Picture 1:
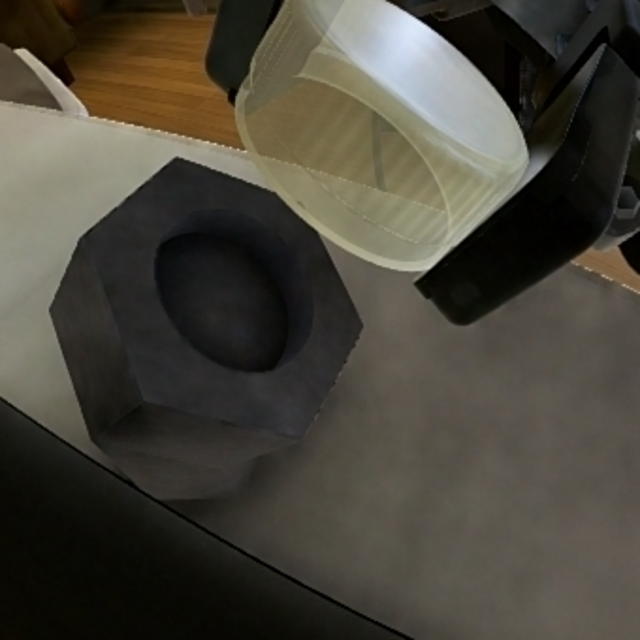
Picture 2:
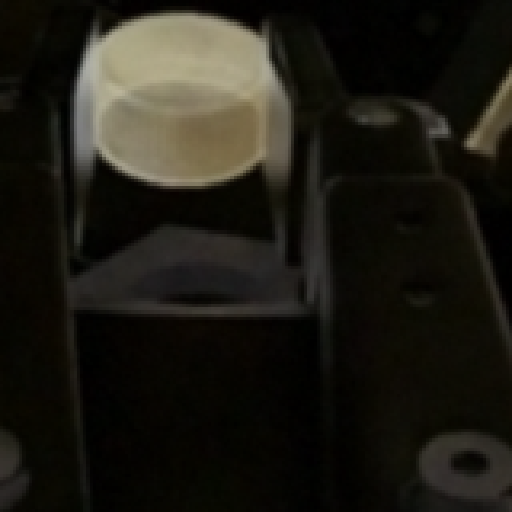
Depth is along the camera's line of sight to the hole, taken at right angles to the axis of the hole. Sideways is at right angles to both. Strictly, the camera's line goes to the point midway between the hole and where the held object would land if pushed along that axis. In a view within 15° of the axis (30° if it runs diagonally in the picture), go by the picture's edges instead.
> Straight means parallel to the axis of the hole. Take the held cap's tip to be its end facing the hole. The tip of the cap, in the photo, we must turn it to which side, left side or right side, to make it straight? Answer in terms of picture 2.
right
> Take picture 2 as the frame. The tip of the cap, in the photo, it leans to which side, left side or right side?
left
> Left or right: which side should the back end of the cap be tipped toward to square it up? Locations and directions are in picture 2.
Left
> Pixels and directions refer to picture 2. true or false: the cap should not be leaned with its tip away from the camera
true
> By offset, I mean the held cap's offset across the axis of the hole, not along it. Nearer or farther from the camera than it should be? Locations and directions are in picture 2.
farther
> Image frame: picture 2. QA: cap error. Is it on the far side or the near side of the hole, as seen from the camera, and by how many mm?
Far side, 6.8 mm
